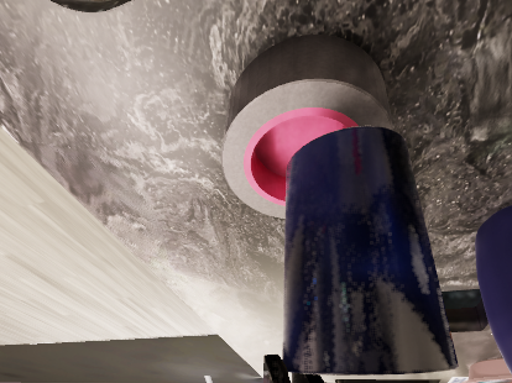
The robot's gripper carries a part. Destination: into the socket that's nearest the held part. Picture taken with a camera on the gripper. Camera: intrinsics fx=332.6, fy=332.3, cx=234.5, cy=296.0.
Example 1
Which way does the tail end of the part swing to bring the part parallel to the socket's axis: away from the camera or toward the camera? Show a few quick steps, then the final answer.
Leading end at (343, 161)
50 mm back along its center line: (352, 252)
If it were straight, that would be at (350, 238)
The difference has a component of 19.9 px away from the camera
At about 1.21 px/mm, that's 19.9 / 1.21 = 16.4 mm
Its tail end leans asin(16.4 / 50) = 19° that way, so its leading end points toward the camera
So: Toward
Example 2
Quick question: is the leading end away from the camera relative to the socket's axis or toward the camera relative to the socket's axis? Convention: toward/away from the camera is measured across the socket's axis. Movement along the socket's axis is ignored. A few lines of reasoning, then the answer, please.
Leading end at (343, 161), socket at (303, 165)
Gap along the axis ≈ 21.9 mm
Pushed straight in, it lands at (340, 133)
Its miss has a component of 25.7 px toward the camera
Scale that way ≈ 1.41 px/mm
Offset = 25.7 / 1.41 = 18.2 mm
So: Toward
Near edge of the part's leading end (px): (346, 125)
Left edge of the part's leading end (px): (286, 171)
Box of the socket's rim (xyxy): [251, 115, 360, 202]
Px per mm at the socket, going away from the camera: 1.3
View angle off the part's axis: 61 degrees
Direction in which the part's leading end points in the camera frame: [-0.04, -0.99, 0.15]
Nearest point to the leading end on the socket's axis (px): (304, 191)
